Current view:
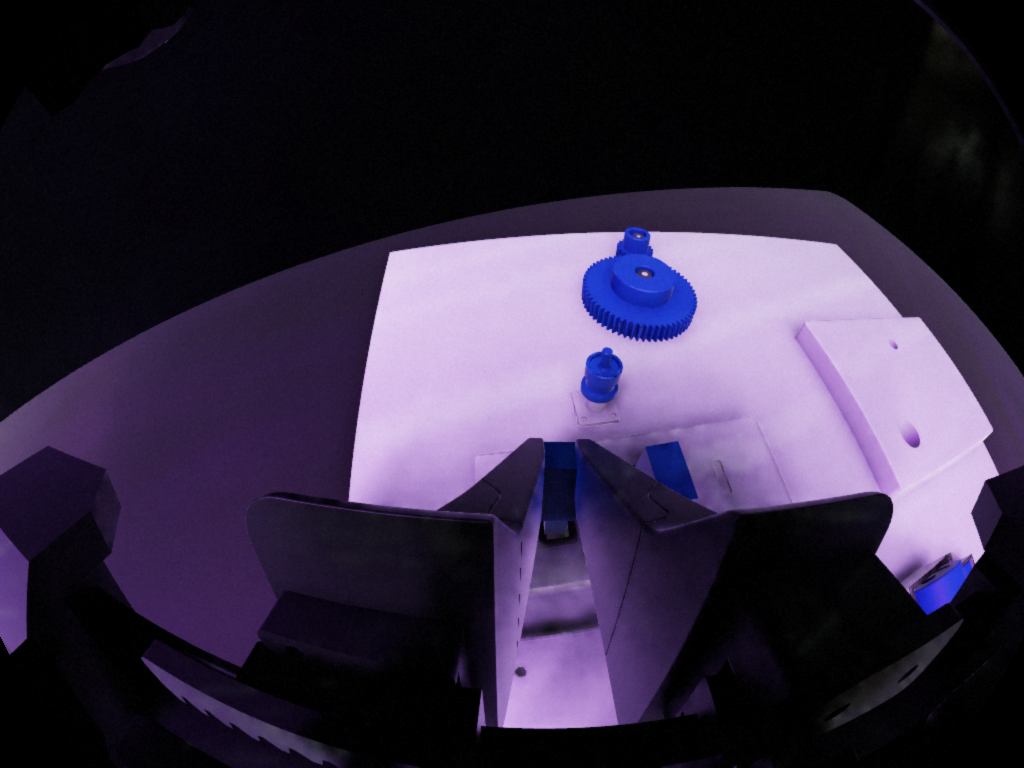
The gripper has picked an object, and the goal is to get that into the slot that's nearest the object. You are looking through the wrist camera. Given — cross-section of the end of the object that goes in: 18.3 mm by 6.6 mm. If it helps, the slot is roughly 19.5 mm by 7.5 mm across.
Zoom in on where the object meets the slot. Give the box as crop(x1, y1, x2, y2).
crop(490, 460, 630, 600)
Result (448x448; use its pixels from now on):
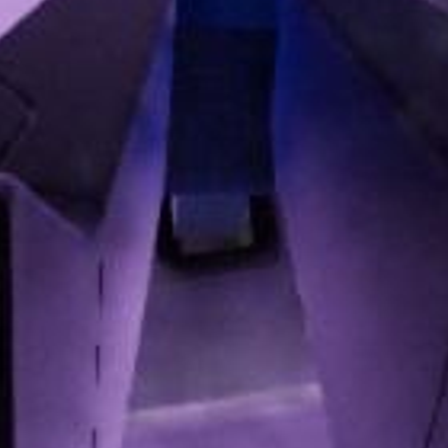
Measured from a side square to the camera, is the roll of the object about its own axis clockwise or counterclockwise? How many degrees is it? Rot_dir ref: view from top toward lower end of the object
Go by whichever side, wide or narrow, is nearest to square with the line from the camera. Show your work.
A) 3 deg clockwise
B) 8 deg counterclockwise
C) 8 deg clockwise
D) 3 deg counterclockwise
Across its lower end, its midline runs from (171, 158) to (237, 158)
Square to the camera, that would run from (171, 154) to (237, 162)
So it's rolled about 8° counterclockwise
Answer: B
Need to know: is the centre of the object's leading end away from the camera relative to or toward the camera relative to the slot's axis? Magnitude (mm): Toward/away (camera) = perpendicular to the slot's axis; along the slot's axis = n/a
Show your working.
Lower end at (204, 158), slot at (203, 162)
Gap along the axis ≈ 6.3 mm
Pushed straight in, it lands at (200, 179)
Its miss has a component of 17.8 px toward the camera
Scale that way ≈ 9.0 px/mm
Offset = 17.8 / 9.0 = 2.0 mm
Answer: toward, 2.0 mm
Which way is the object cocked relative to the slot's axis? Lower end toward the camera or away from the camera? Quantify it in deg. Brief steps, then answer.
If it were straight, the object would be seen about 21° from end-on
It's seen about 34° from end-on
Its top leans 34 - 21 = 13° away from the camera, so its lower end points toward the camera
Answer: toward, 13 deg
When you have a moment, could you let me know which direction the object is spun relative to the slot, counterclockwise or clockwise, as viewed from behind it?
Clockwise
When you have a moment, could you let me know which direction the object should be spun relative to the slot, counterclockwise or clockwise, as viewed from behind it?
Counterclockwise
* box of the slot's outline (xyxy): [154, 73, 255, 255]
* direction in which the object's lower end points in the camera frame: [0.01, 0.79, 0.61]
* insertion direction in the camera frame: [0.03, 0.62, 0.78]
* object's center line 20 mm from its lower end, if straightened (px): (218, 76)
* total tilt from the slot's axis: 14 deg
